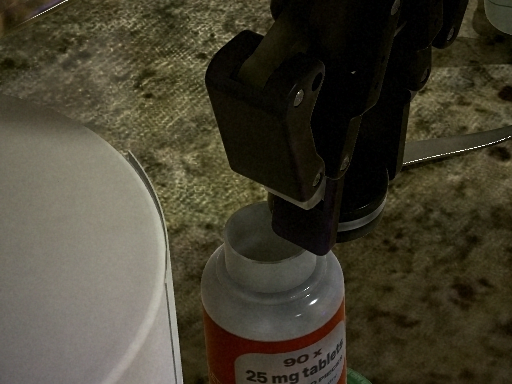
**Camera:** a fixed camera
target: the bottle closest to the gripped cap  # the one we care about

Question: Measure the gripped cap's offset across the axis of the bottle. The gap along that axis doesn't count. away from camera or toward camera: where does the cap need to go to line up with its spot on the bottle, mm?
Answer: toward camera, 1.3 mm
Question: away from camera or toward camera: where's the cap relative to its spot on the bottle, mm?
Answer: away from camera, 1.3 mm
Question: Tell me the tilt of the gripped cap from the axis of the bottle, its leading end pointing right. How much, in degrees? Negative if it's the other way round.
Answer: -6
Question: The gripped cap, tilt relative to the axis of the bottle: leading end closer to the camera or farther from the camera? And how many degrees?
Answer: 1 degree farther
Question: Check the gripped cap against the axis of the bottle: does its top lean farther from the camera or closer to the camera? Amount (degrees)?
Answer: 1 degree closer
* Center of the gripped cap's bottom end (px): [325, 202]
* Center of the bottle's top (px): [269, 231]
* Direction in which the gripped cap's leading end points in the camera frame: [-0.06, 0.72, 0.69]
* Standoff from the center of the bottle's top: 11.1 mm
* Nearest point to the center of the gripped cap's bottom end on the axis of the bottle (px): [267, 208]
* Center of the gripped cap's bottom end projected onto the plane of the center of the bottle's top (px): [326, 226]
